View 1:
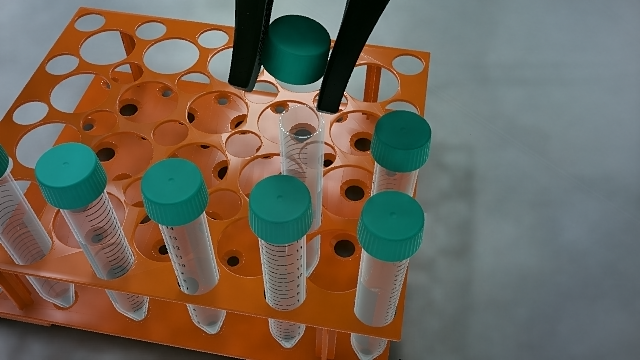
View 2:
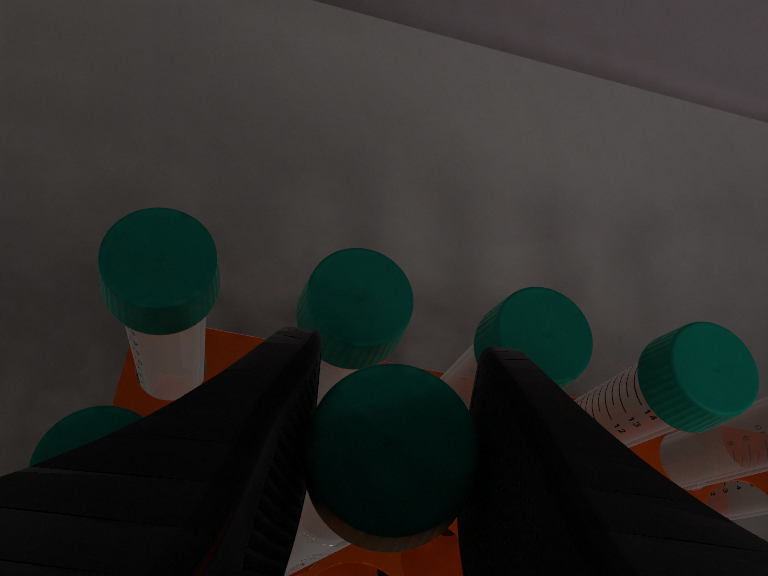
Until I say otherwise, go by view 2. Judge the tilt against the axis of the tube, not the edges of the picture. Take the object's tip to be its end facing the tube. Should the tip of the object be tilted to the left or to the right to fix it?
The tip should be tilted to the left.
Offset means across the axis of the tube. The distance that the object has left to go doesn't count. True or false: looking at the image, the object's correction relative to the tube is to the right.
False
